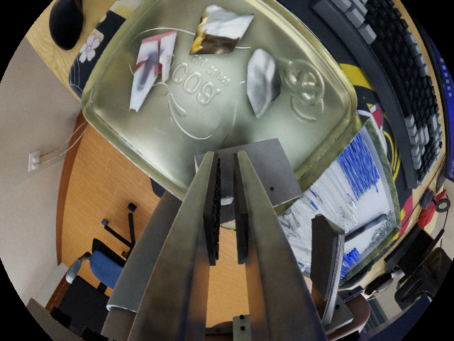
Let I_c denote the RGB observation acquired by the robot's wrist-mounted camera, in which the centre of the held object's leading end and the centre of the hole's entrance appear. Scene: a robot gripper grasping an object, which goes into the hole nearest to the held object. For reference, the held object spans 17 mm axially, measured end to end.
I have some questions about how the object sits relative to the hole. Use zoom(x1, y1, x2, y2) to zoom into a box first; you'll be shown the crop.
zoom(170, 170, 270, 270)
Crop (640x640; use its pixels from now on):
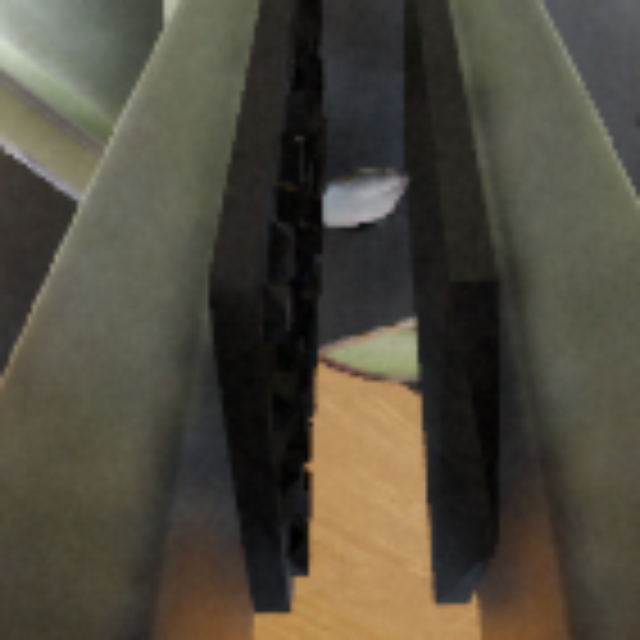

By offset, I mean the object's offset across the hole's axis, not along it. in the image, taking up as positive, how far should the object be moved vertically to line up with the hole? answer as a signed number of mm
+1 mm

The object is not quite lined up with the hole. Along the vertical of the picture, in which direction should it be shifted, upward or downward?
Upward

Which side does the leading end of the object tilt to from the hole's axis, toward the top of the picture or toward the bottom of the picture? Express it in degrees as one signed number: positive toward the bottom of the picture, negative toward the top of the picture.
0

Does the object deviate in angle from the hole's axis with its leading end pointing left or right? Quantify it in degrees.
1° right
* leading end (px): (348, 216)
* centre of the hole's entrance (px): (359, 214)
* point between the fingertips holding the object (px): (360, 24)
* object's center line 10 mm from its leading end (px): (361, 195)
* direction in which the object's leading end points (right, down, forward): [-0.12, 0.37, 0.92]
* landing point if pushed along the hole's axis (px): (343, 223)
